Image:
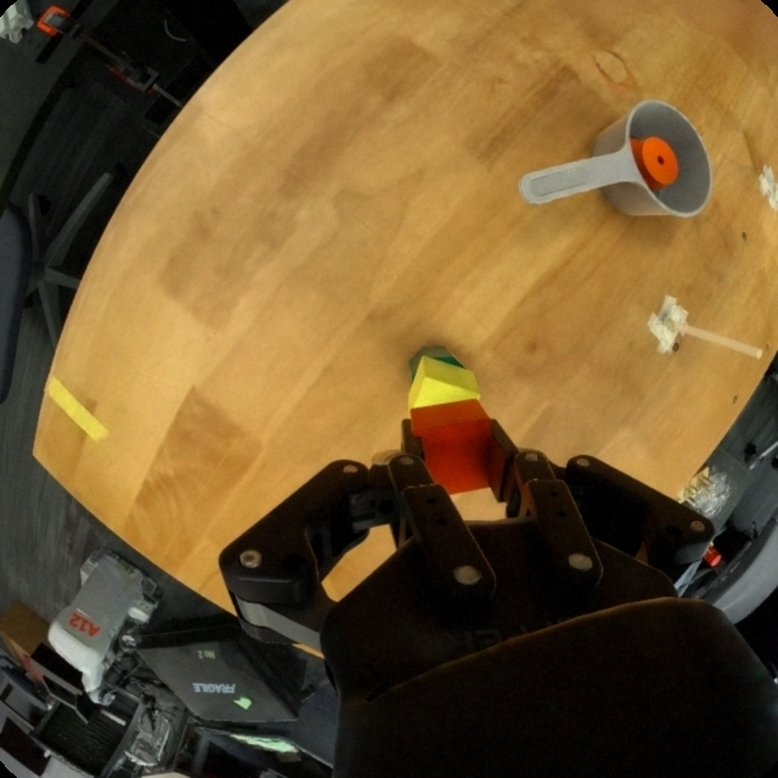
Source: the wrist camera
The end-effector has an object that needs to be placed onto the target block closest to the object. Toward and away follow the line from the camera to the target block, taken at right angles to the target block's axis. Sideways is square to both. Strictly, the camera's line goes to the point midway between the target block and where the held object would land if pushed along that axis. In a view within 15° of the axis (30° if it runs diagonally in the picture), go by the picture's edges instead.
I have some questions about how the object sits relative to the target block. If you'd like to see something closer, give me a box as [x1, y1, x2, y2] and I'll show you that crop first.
[370, 360, 510, 500]
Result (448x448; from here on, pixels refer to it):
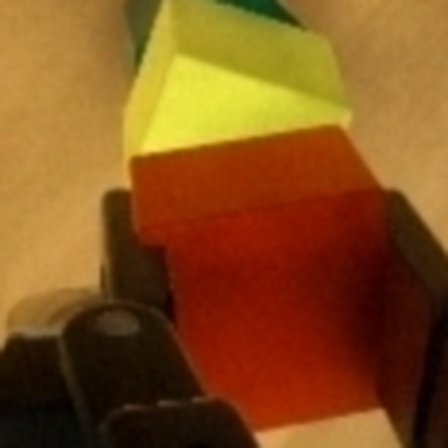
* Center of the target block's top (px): (238, 155)
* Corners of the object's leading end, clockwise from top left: (125, 154), (343, 119), (357, 312), (153, 346)
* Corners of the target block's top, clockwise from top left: (173, 51), (355, 109), (298, 251), (120, 200)
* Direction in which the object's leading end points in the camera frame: [-0.02, -0.28, 0.96]
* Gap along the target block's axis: 32 mm
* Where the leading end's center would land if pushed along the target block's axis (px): (217, 162)
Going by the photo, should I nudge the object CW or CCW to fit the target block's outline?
Nudge it 26.7° CW.
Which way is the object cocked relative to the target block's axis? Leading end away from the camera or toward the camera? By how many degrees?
1.1° away
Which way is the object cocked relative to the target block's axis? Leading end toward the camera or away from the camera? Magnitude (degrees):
1.1° away
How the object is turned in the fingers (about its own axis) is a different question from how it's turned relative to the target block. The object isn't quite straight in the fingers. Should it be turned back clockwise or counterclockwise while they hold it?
It should be turned back clockwise, 9.4 degrees.
